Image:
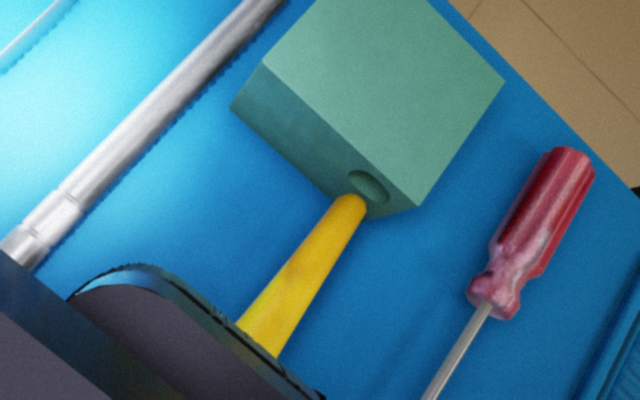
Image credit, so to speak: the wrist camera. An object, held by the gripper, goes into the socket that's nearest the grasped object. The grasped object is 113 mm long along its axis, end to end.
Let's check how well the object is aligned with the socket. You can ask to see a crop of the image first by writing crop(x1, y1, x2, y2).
crop(250, 140, 440, 330)
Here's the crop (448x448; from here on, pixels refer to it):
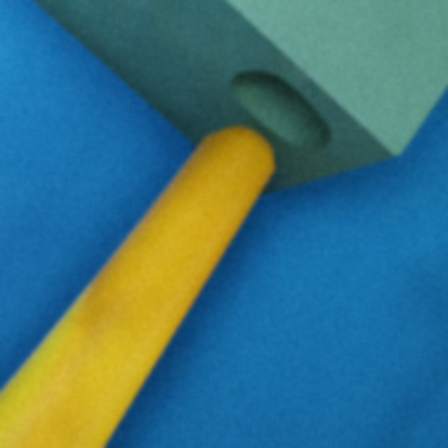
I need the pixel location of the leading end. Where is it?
x=250, y=141
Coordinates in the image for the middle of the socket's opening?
x=280, y=109
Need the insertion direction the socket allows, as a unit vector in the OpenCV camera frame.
[0.57, -0.74, 0.35]
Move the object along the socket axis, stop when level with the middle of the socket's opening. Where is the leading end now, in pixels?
x=256, y=133
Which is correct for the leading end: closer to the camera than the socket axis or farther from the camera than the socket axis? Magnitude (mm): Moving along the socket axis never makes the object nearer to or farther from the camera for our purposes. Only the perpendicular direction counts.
farther, 8.1 mm
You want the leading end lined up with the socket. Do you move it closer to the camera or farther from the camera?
closer
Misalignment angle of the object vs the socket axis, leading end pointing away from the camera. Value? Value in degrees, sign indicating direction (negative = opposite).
1.0
